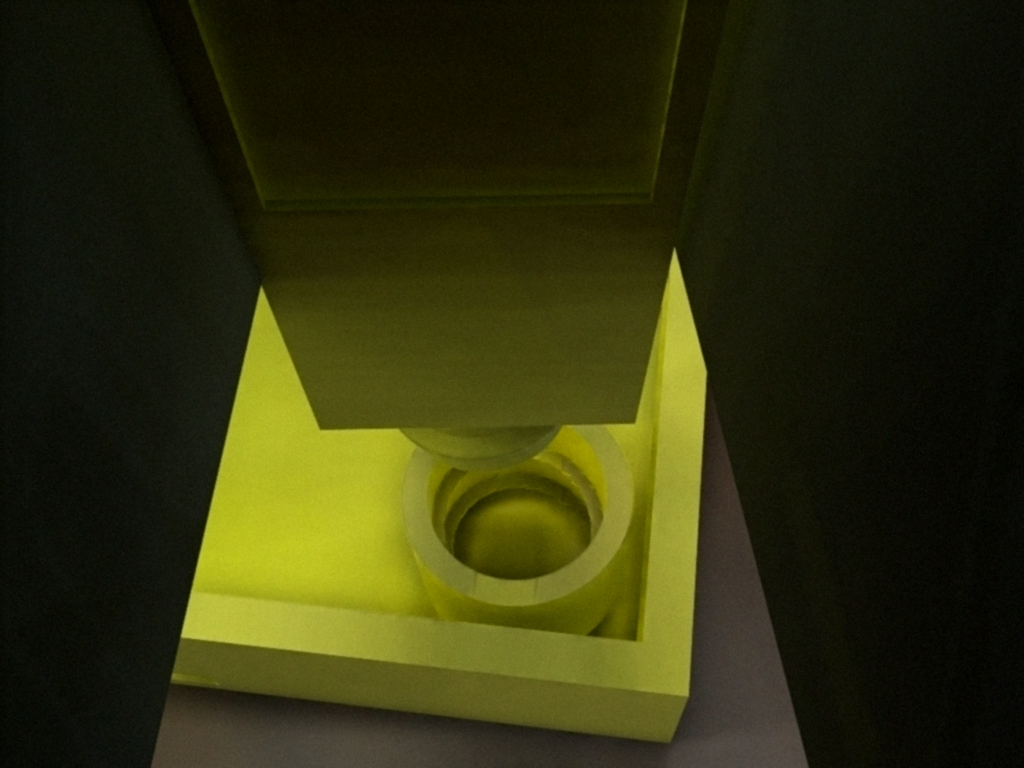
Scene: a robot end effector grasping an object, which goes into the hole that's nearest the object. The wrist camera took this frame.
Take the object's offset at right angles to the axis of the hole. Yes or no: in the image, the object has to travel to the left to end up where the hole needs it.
No
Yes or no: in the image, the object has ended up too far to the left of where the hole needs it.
Yes
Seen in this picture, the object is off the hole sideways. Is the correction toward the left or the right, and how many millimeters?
Toward the right, 2.4 mm
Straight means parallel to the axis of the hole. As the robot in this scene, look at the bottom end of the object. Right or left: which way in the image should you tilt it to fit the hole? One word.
right
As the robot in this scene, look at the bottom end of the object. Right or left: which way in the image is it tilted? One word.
left
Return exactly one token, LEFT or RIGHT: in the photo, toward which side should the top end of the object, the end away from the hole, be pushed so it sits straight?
LEFT
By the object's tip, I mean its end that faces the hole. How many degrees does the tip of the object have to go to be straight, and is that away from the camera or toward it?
3.0°, toward the camera
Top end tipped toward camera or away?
toward
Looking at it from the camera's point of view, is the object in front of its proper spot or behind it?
behind
